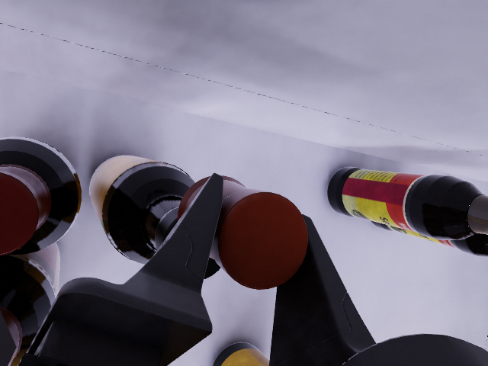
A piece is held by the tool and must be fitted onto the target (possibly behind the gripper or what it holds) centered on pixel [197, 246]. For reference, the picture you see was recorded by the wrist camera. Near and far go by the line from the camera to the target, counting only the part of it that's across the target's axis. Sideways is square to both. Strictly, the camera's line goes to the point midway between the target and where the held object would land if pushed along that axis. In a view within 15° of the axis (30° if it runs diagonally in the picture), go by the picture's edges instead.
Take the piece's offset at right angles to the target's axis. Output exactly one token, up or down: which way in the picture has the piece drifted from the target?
up
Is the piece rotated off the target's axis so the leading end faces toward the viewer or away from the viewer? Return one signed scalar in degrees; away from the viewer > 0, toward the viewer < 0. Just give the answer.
5
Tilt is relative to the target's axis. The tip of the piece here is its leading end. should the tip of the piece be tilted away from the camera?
no
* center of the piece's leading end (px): x=218, y=217
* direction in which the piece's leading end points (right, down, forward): [-0.34, -0.05, 0.94]
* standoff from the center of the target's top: 3.6 mm
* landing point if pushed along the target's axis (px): x=215, y=215
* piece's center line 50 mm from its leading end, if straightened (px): x=269, y=239
